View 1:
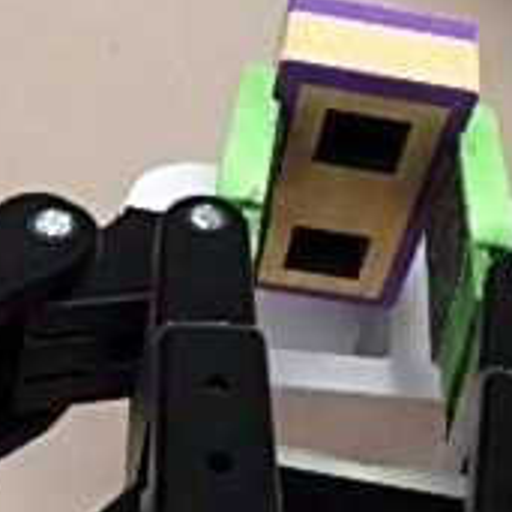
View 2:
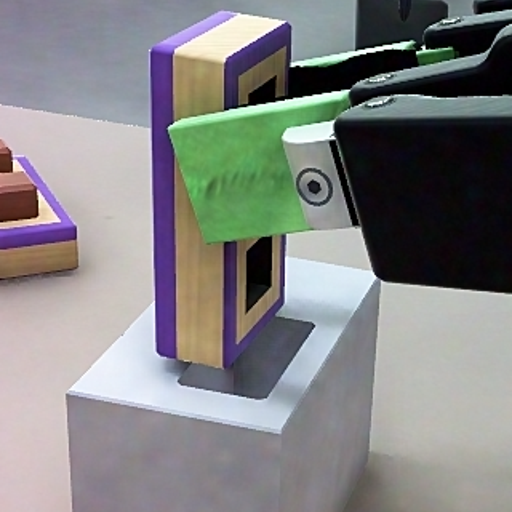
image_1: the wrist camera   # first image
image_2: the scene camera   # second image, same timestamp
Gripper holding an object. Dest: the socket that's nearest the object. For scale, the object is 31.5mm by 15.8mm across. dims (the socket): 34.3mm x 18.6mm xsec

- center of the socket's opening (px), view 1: (300, 301)
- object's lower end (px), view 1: (315, 261)
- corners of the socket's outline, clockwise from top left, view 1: (215, 245), (389, 264), (390, 360), (203, 341)
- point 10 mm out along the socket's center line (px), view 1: (309, 272)
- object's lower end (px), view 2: (222, 330)
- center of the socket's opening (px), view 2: (249, 352)
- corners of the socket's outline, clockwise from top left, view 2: (236, 308), (317, 323), (264, 401), (174, 384)
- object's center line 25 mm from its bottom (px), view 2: (223, 221)
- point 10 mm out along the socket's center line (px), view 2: (250, 309)
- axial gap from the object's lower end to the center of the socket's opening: 2.7 mm
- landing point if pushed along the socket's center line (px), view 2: (222, 342)
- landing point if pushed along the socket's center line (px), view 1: (313, 269)
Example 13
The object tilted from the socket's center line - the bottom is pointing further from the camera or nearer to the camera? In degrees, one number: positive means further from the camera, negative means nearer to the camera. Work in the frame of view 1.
-1
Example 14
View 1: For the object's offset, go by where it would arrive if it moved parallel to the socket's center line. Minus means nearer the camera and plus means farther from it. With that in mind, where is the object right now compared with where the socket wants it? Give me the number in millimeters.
+7.0 mm
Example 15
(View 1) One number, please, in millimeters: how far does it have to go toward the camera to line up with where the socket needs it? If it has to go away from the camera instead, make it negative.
+7.0 mm
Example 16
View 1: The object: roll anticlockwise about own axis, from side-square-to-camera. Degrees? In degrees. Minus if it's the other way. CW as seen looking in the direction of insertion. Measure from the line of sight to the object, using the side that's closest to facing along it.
11
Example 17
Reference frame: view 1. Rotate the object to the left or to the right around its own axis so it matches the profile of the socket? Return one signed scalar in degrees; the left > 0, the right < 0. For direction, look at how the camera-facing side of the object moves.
-3
